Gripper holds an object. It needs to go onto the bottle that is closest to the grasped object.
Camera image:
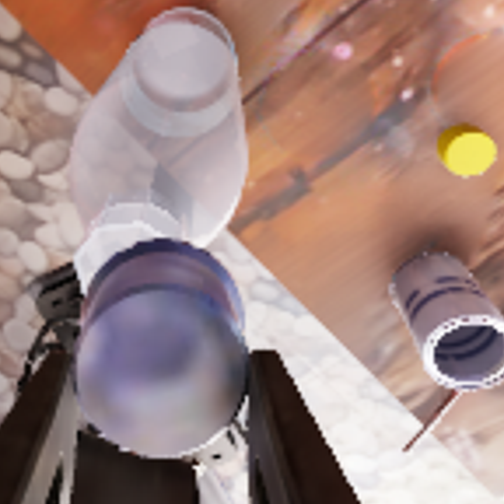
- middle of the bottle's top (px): (131, 271)
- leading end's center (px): (162, 317)
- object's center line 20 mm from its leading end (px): (161, 374)
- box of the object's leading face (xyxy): [82, 238, 243, 396]
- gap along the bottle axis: 16.3 mm
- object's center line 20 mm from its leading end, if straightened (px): (150, 402)
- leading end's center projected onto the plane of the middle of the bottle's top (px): (169, 268)
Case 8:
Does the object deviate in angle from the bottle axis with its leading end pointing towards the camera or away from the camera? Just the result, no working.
away
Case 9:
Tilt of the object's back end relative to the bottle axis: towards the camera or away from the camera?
towards
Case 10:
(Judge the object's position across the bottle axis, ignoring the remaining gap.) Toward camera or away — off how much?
2.9 mm toward the camera.
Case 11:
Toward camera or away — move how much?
2.9 mm away from the camera.
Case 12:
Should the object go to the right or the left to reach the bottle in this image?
The left
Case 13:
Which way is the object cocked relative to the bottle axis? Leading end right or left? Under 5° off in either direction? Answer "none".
none
